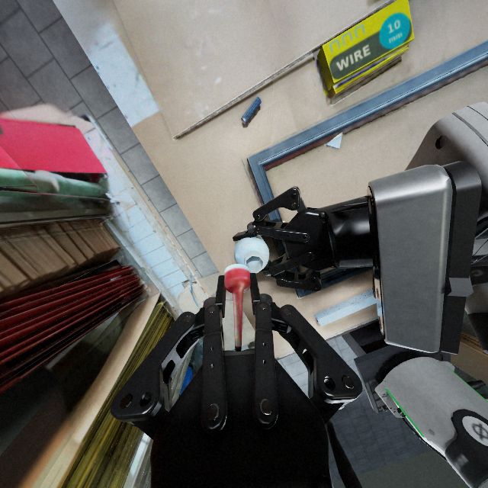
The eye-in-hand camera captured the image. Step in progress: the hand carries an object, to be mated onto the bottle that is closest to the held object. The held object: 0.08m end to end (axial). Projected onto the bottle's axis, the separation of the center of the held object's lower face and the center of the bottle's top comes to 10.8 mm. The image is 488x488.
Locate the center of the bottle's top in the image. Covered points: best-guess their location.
[254, 264]
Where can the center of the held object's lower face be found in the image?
[237, 272]
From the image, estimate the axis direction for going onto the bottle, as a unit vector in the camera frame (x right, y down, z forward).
[-0.04, -0.29, 0.95]
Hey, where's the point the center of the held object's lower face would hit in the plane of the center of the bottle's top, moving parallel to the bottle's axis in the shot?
[237, 268]
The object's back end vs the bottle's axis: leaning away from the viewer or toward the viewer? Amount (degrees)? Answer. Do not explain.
away, 22°
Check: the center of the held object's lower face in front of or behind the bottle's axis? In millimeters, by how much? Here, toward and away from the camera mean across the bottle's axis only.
behind, 2.7 mm
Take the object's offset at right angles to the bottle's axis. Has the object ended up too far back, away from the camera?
Yes
